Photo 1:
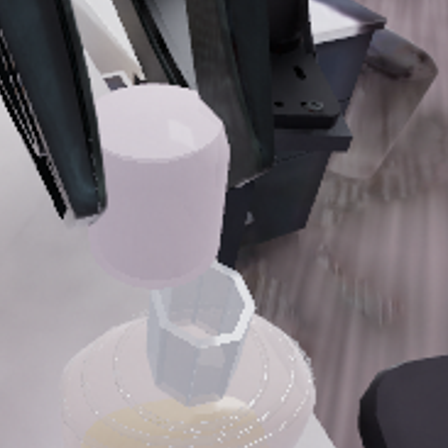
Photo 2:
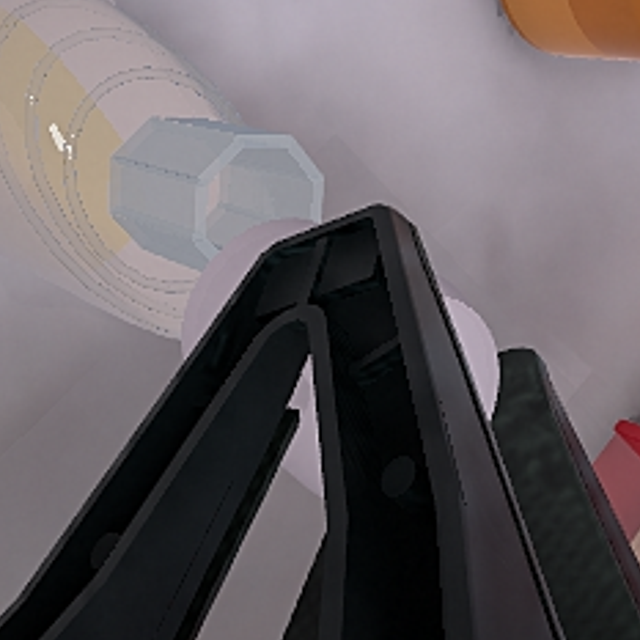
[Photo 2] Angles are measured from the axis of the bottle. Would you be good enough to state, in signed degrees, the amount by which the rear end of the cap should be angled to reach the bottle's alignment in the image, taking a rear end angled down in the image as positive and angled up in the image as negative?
-5°

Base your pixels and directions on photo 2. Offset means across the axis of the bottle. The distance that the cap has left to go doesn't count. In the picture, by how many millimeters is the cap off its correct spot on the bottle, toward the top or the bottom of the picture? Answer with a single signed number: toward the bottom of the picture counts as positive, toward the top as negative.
+10 mm

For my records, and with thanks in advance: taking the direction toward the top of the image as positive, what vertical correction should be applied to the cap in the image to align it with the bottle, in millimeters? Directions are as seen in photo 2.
+10 mm
